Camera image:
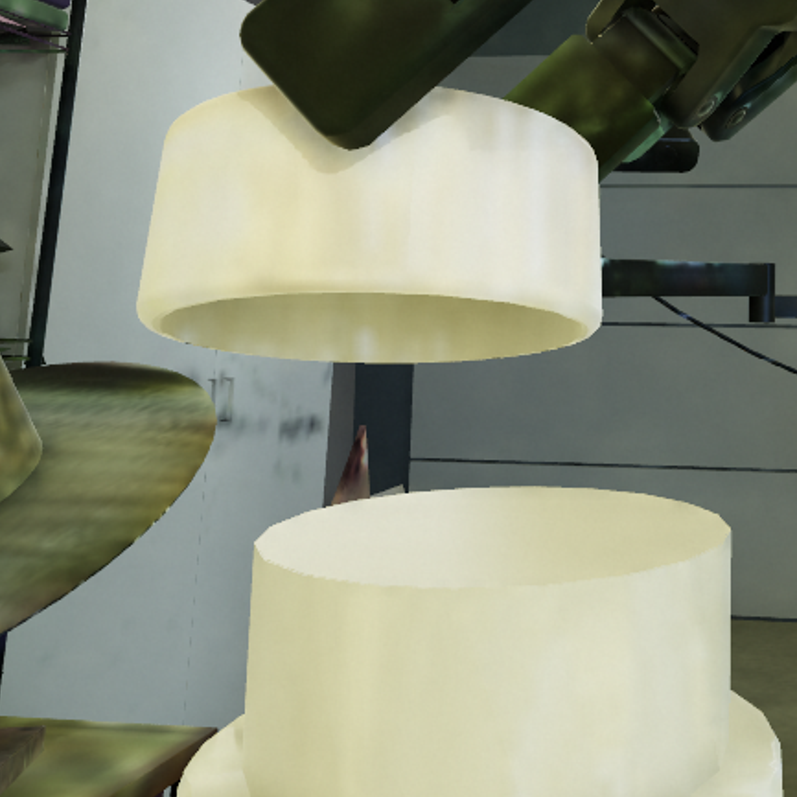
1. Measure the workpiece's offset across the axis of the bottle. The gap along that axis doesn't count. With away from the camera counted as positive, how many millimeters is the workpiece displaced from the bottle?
24.0 mm
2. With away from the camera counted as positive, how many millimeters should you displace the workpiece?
-24.0 mm
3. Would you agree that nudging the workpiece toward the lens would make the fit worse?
No
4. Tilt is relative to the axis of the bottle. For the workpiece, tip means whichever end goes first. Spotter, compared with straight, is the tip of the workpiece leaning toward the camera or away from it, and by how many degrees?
Toward the camera, 12°
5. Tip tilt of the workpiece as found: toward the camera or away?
As found, the tip is tilted 12° toward the camera.
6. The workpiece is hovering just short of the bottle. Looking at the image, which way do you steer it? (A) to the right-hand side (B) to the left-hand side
A
